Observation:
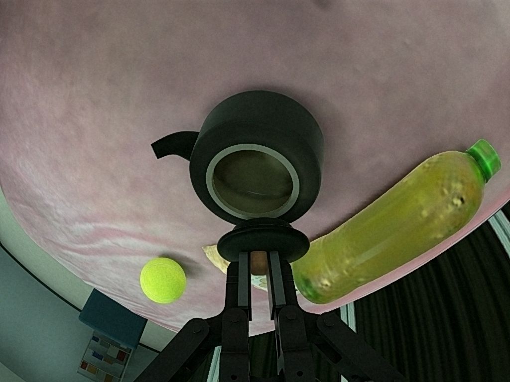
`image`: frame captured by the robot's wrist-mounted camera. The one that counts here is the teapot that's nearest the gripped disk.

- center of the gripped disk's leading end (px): (262,233)
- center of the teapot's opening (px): (251,187)
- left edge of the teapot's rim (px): (211,178)
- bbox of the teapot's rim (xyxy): [211, 150, 293, 217]
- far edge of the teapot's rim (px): (246,216)
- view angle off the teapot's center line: 37.7 degrees
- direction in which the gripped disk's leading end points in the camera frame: [-0.01, -0.77, 0.64]
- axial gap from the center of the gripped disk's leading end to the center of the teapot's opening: 7.4 mm
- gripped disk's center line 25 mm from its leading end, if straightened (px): (257,264)
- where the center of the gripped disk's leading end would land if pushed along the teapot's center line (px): (264,226)

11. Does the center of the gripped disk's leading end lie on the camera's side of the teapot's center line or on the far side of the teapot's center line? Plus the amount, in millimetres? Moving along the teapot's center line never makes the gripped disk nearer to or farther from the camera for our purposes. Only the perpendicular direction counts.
far side, 31.5 mm

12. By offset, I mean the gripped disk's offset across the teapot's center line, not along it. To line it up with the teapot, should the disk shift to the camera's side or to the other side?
the camera's side

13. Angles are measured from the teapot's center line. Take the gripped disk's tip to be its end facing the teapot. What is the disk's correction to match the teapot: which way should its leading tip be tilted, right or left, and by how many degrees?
Right, 10.5 degrees

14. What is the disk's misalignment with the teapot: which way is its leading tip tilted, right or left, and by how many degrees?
Left, 10.5 degrees

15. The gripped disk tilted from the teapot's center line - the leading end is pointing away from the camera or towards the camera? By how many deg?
towards, 11.5 degrees

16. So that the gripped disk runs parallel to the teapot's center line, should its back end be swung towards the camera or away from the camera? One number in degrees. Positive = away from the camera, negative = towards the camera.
-11.5
